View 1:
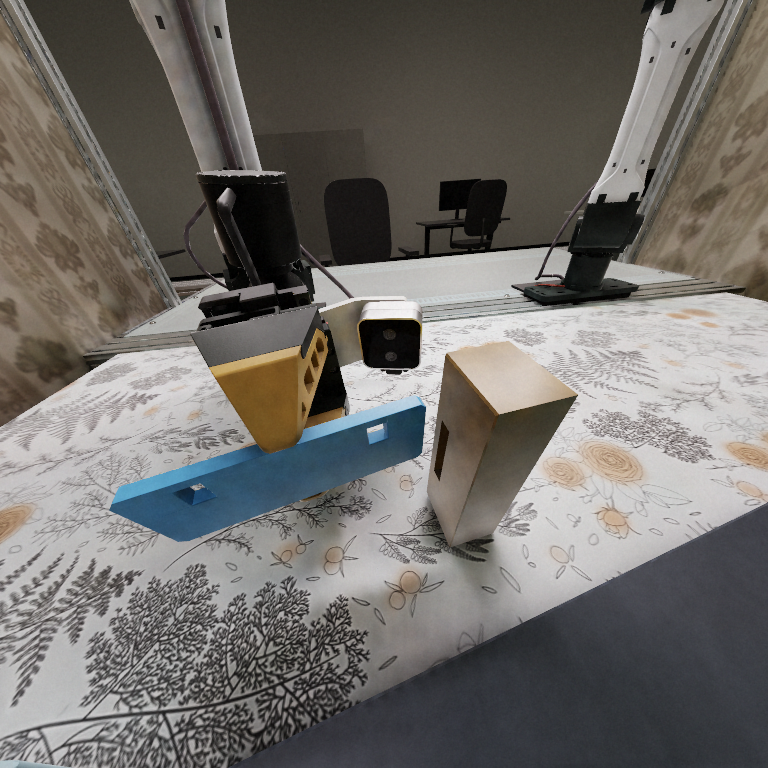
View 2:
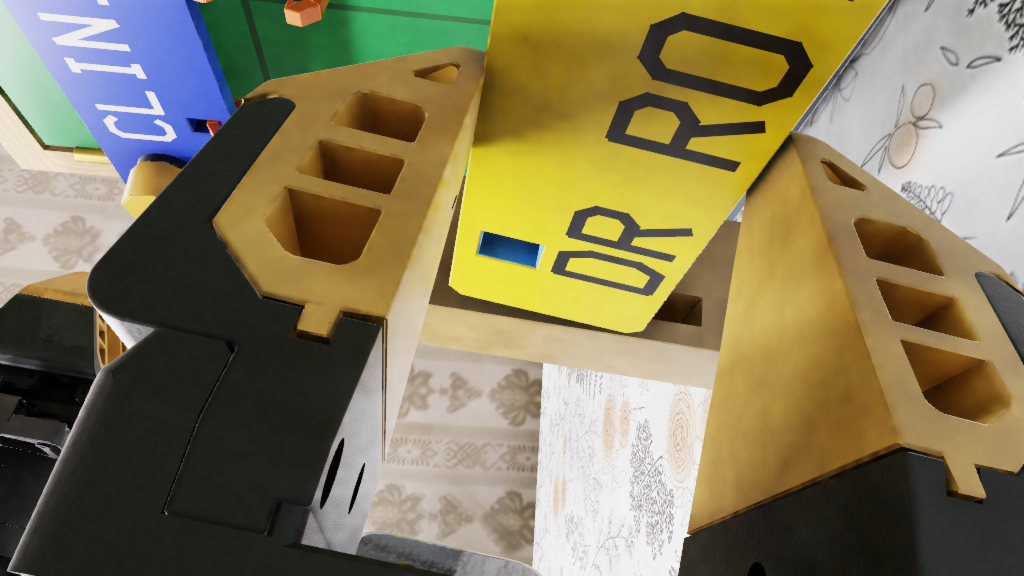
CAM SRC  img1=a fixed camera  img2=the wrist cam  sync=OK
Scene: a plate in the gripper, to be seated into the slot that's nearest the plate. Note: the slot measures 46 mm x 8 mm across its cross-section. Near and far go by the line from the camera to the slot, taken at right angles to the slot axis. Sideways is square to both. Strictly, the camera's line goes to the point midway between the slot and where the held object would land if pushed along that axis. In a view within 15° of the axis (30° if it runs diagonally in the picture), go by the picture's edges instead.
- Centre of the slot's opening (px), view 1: (440, 453)
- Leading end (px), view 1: (421, 427)
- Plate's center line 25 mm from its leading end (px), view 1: (375, 442)
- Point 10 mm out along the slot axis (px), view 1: (423, 458)
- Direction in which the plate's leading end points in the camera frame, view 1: [0.94, -0.28, 0.21]
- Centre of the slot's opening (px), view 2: (610, 297)
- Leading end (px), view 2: (546, 300)
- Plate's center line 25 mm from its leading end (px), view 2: (569, 247)
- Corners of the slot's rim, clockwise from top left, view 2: (520, 267), (702, 297), (701, 327), (516, 297)
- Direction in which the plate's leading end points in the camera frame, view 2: [-0.15, 0.45, 0.88]
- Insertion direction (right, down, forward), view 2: [-0.10, 0.38, 0.92]
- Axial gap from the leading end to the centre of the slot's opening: 0.009 m
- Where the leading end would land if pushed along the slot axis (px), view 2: (541, 314)
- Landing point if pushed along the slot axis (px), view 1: (437, 423)
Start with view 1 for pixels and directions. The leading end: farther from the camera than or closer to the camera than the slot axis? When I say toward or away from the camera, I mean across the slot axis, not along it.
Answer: Closer
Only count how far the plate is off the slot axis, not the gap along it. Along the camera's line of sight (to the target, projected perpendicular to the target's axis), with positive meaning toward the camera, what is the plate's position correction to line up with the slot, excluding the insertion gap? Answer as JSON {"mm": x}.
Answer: {"mm": -9}
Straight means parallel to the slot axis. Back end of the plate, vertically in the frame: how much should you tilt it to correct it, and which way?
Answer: 5°, up
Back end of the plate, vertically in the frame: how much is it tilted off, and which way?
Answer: 5°, down
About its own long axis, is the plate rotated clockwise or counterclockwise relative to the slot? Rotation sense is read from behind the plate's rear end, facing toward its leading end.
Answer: Clockwise
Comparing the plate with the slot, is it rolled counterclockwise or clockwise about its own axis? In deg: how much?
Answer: 4° clockwise
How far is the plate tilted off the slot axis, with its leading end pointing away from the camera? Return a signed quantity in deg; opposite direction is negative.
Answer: 1
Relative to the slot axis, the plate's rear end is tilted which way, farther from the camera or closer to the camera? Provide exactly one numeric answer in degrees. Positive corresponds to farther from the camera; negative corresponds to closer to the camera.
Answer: -1
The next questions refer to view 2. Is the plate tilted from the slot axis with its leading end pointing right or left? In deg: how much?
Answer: 1° left
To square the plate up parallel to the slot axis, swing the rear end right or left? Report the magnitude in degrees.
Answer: 1° left
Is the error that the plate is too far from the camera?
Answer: No
